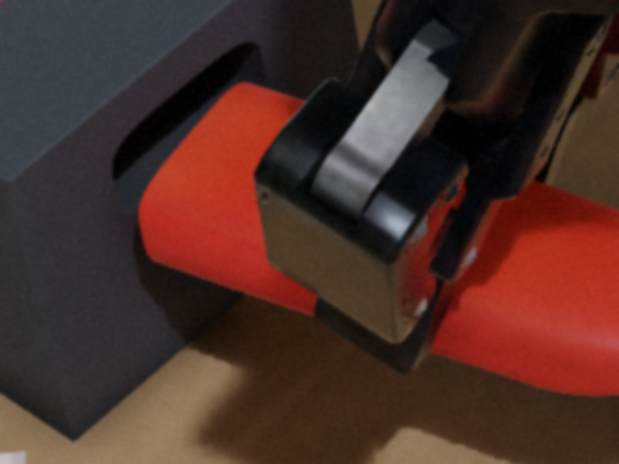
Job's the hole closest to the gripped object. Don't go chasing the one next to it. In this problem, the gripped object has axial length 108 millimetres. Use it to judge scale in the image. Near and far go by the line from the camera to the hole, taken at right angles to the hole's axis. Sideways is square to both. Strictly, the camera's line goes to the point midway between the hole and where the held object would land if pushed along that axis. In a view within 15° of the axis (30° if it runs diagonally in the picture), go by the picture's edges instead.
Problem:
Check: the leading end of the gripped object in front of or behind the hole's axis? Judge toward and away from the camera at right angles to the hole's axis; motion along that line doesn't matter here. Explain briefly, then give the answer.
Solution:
Leading end at (197, 170), hole at (190, 127)
Gap along the axis ≈ 4.7 mm
Pushed straight in, it lands at (180, 160)
Its miss has a component of 7.9 px away from the viewer
Scale that way ≈ 2.96 px/mm
Offset = 7.9 / 2.96 = 2.7 mm
Final answer: behind

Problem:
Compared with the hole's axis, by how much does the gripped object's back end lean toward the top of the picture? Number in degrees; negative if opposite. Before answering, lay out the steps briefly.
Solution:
Leading end at (197, 170)
50 mm back along its center line: (414, 242)
If it were straight, that would be at (387, 281)
The difference has a component of 47.3 px toward the top of the picture
At about 5.33 px/mm, that's 47.3 / 5.33 = 8.9 mm
Its back end leans asin(8.9 / 50) = 10° that way, so its leading end points toward the bottom of the picture
Final answer: 10

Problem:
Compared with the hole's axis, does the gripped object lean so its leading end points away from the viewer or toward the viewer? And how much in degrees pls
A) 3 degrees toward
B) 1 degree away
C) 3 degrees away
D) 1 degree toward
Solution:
A

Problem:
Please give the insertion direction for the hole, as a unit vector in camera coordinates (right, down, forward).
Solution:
[-0.66, -0.38, 0.64]

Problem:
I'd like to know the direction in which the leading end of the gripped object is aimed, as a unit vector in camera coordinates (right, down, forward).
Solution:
[-0.77, -0.24, 0.59]

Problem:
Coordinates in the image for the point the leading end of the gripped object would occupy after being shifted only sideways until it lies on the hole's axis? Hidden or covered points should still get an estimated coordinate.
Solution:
(207, 137)
